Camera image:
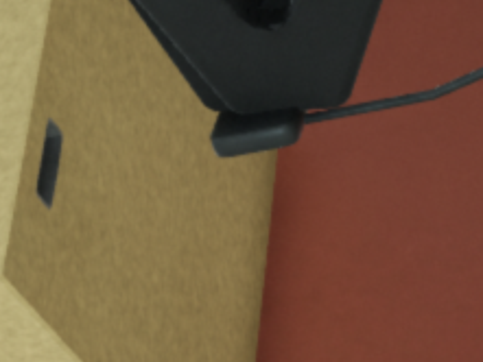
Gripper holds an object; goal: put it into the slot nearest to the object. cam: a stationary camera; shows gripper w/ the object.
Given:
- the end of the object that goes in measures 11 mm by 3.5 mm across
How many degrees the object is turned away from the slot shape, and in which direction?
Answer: 22° clockwise

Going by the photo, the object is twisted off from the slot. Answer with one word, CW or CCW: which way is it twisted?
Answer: CW

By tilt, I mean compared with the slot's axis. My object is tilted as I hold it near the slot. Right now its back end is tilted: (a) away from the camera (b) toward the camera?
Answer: a
